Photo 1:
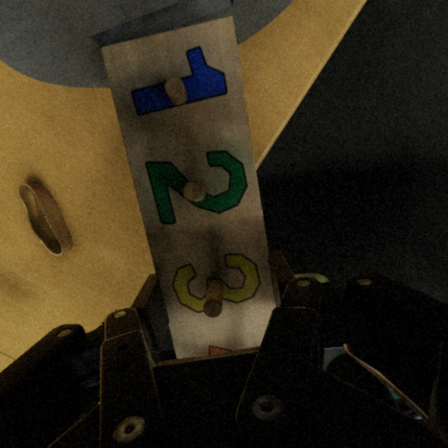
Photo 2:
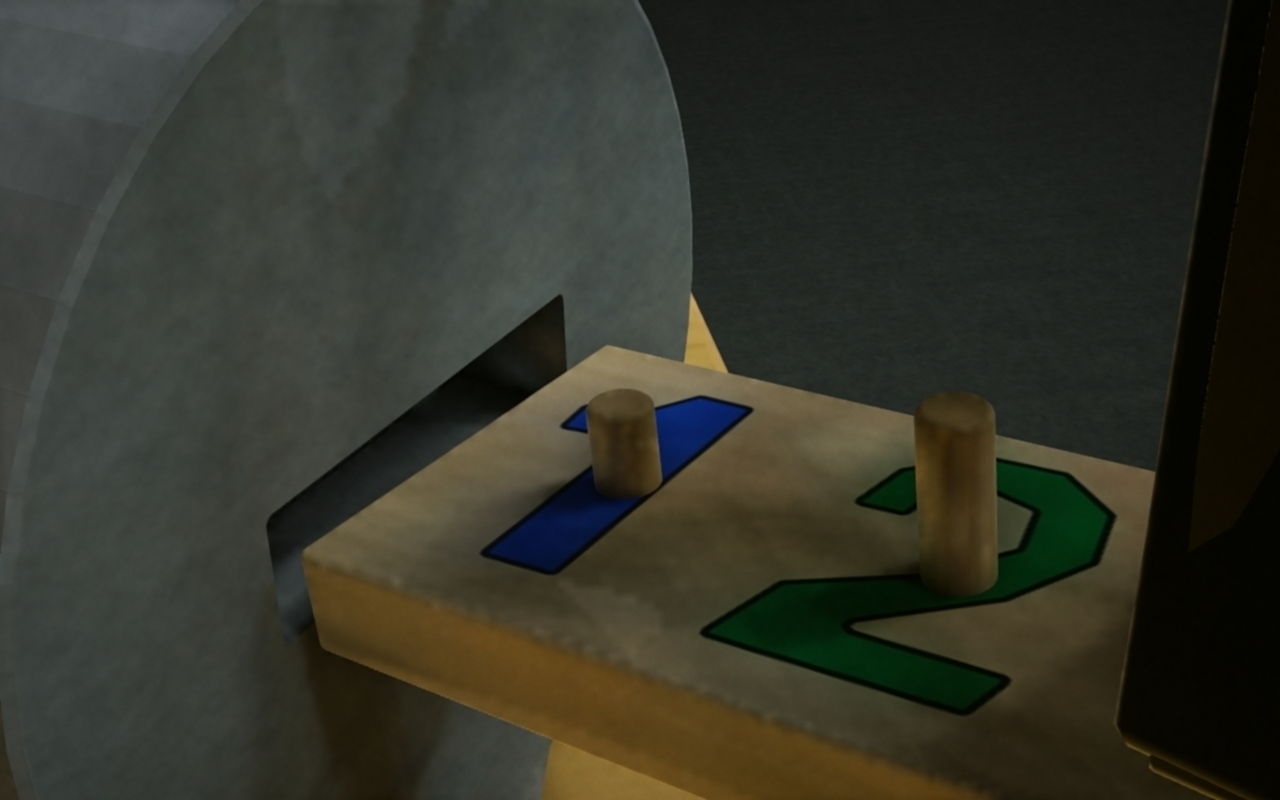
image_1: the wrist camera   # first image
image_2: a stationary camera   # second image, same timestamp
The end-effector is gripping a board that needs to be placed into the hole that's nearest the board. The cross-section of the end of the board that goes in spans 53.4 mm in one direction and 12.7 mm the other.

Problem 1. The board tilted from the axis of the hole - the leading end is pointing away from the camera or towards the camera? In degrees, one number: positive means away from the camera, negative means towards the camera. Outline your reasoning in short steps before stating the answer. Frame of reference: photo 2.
If it were straight, the board would be seen about 60° from end-on
It's seen about 52° from end-on
Its back end leans 60 - 52 = 8° towards the camera, so its leading end points away from the camera
So: 8

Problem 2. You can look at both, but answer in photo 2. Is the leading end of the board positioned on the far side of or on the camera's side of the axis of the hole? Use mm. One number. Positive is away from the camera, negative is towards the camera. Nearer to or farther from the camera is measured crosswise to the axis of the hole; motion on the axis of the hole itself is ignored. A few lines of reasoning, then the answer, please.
Photo 2: leading end at (472, 484), hole at (435, 454)
Photo 1: leading end at (168, 38), hole at (164, 20)
Let g be the gap along the axis, d the offset away from photo 2's camera, and s the offset downward in photo 2
s ≈ 2.0 mm
In photo 2 it looks 5.1 mm out along the axis: 0.85 g + 0.53 d = 5.1
In photo 1 it looks -0.6 mm across the axis (right is positive): 0.81 d - 0.59 s = -0.6
Solving: g = 5.6 mm, d = 0.7 mm
So: 0.7

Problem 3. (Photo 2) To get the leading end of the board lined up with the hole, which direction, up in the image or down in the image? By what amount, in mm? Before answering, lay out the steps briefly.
Leading end at (472, 484), hole at (435, 454)
Gap along the axis ≈ 5.5 mm
Pushed straight in, it lands at (433, 472)
Its miss has a component of 17.2 px down in the image
Scale that way ≈ 8.62 px/mm
Offset = 17.2 / 8.62 = 2.0 mm
So: up, 2.0 mm

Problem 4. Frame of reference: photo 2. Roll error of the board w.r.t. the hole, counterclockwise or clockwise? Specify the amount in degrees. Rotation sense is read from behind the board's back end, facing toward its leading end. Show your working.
Across its leading end, its midline runs from (464, 436) to (480, 531)
Matched to the hole, that would run from (464, 436) to (480, 531)
So it's rolled about 0°
So: 0°

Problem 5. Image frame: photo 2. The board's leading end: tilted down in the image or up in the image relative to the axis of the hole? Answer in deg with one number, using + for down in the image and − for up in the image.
0
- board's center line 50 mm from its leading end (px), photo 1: (193, 166)
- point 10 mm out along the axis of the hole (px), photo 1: (172, 48)
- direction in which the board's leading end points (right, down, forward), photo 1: [-0.19, -0.96, -0.23]
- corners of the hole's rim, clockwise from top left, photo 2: (264, 519), (563, 291), (568, 404), (284, 648)
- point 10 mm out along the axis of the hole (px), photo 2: (507, 476)
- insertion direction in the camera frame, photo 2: [-0.87, -0.24, 0.44]
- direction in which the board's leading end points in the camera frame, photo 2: [-0.81, -0.20, 0.56]
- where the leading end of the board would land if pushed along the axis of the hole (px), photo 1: (163, 23)

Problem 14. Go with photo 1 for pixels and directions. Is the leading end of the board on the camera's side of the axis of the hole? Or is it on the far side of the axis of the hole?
far side

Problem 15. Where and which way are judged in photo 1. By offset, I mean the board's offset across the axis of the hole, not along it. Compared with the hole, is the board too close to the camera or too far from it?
Too far
